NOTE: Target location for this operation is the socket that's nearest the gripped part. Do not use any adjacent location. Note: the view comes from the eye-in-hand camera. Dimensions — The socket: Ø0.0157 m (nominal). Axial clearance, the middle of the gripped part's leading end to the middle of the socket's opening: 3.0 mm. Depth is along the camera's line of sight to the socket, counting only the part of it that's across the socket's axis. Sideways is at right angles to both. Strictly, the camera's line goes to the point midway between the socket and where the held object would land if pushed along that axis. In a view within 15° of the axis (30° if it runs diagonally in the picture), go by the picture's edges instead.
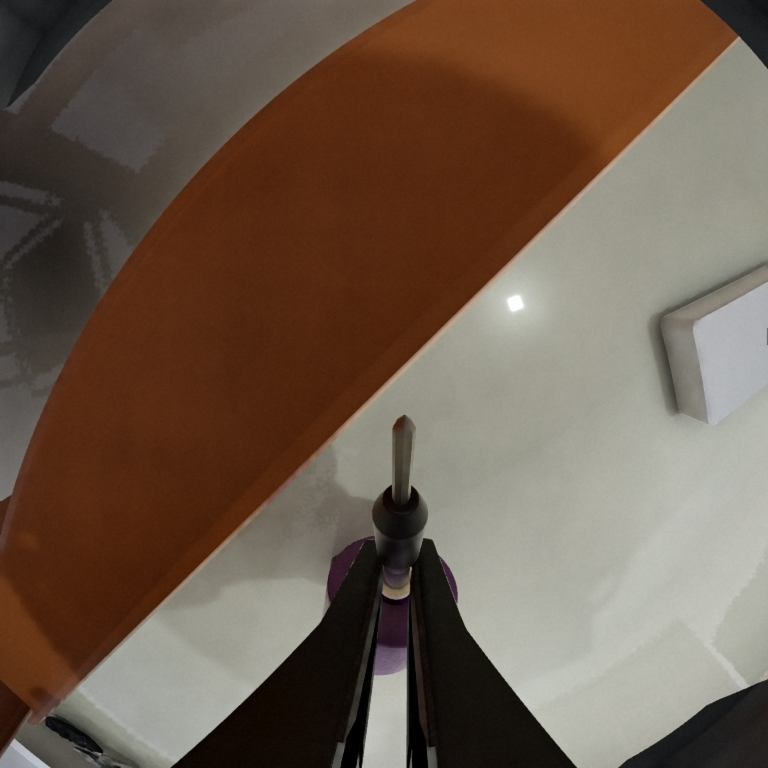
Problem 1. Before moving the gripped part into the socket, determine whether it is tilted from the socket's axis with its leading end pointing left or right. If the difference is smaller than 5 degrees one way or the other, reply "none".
none
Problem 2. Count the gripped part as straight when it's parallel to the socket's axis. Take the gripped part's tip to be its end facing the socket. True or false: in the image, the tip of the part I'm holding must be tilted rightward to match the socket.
False
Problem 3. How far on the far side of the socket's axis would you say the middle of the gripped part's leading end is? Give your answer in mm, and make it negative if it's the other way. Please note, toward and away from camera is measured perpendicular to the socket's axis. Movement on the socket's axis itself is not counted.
0
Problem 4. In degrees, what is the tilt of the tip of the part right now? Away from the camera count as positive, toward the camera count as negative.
+23°
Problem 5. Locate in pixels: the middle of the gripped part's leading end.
(396, 582)
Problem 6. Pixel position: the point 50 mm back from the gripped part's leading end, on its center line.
(397, 554)
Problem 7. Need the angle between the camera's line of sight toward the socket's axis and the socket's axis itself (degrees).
30 degrees
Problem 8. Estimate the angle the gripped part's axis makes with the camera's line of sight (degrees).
8 degrees
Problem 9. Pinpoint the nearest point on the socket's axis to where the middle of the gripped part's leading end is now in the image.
(396, 582)
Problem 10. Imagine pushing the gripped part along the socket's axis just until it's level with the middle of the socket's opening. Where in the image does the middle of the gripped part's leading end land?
(394, 586)
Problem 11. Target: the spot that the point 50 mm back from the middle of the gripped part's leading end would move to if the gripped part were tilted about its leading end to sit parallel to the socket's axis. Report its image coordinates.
(435, 495)
